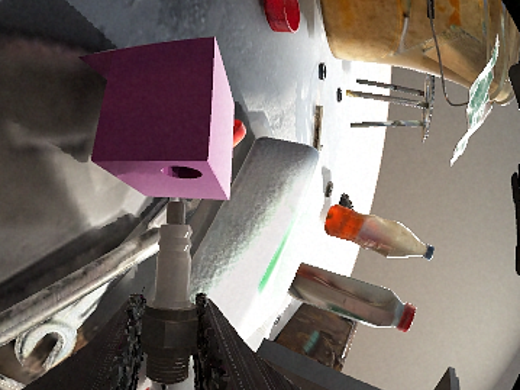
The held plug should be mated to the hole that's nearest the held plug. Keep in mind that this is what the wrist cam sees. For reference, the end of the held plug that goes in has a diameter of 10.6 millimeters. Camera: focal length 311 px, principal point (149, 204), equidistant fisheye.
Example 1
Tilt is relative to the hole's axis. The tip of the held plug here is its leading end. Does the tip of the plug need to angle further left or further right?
Further right
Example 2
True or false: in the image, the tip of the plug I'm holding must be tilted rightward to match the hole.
True
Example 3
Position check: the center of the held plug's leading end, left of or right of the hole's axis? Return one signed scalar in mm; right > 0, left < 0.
-0.6
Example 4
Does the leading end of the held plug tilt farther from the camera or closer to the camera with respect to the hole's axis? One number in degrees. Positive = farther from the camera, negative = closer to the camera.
-5
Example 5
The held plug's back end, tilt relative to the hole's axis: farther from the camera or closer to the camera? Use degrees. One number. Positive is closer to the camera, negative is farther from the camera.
-5
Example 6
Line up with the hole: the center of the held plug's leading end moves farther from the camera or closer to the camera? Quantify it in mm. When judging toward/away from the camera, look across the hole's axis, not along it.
Closer, 7.6 mm
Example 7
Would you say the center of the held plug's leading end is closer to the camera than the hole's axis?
No
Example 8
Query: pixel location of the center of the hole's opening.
(181, 172)
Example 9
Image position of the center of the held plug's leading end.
(176, 202)
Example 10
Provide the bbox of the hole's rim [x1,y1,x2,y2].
[161, 165, 202, 178]
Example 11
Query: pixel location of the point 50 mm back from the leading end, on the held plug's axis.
(168, 357)
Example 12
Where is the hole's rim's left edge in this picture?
(161, 170)
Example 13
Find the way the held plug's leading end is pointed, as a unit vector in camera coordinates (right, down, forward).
[0.05, -0.99, 0.10]
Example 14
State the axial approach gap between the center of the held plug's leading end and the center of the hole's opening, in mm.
7.4 mm
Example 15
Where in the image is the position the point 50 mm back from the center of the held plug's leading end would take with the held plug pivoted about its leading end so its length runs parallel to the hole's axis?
(155, 361)
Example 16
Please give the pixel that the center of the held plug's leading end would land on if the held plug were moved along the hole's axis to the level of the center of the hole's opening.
(179, 179)
